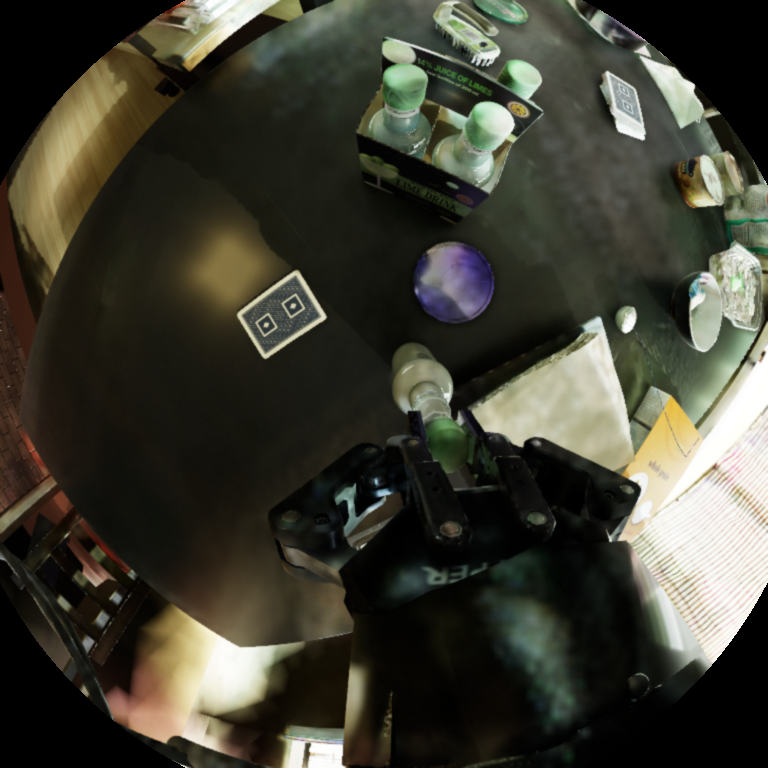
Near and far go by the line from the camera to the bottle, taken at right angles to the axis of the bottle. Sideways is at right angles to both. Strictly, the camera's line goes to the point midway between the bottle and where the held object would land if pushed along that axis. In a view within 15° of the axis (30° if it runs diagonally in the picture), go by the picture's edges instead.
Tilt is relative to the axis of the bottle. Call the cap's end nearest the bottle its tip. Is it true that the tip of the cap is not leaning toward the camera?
Yes
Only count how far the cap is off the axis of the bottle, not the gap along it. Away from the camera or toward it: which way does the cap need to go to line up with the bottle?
toward
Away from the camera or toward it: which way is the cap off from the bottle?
away
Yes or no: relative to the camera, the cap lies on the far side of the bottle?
Yes
